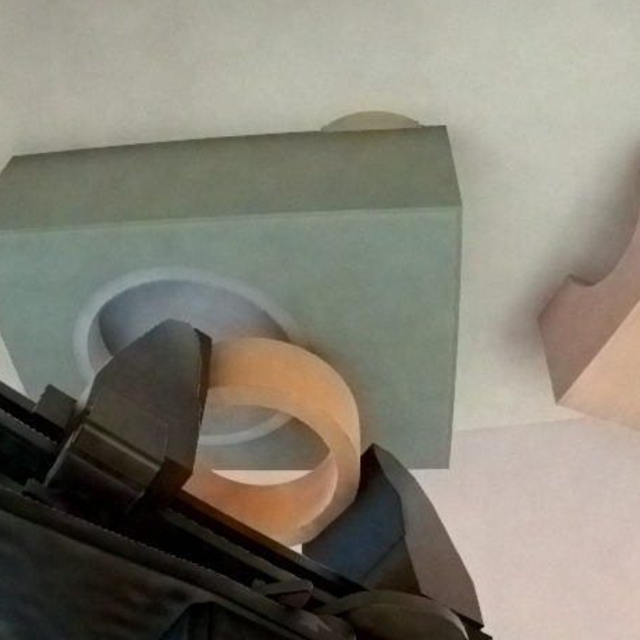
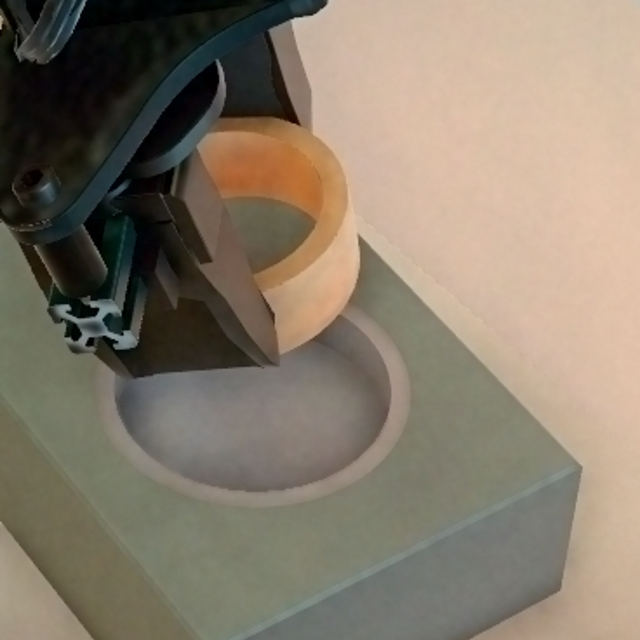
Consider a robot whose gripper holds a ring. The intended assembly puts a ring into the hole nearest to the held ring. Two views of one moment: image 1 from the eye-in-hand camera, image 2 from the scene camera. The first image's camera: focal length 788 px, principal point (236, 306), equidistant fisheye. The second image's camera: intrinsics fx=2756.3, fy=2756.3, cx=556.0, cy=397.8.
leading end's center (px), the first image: (256, 424)
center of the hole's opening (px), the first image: (190, 364)
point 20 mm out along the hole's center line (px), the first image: (172, 436)
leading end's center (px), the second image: (236, 269)
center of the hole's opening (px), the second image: (253, 387)
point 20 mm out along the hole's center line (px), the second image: (257, 300)
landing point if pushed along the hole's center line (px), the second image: (234, 318)
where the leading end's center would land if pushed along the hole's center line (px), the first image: (263, 383)
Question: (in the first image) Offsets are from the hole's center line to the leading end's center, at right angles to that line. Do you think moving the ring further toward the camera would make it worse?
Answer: No
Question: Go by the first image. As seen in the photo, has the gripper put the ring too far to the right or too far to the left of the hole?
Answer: It has put it too far to the right.
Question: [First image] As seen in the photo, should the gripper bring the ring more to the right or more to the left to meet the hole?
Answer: It should bring it more to the left.
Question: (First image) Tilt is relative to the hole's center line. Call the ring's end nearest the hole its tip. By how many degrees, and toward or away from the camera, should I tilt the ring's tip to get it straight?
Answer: 10.9 degrees, toward the camera.
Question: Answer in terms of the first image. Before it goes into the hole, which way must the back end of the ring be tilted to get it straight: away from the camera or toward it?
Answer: The back end must be tilted 10.9° away from the camera.
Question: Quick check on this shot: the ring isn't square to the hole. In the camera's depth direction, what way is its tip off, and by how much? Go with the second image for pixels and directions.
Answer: Away from the camera, 4.2°
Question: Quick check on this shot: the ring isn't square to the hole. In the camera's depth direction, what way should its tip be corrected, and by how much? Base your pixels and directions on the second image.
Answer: Toward the camera, 4.2°
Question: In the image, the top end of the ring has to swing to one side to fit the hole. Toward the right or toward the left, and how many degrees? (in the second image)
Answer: Toward the right, 10.1°
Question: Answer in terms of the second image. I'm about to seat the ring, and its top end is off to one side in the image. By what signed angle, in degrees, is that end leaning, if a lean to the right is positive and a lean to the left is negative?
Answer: -10.1°
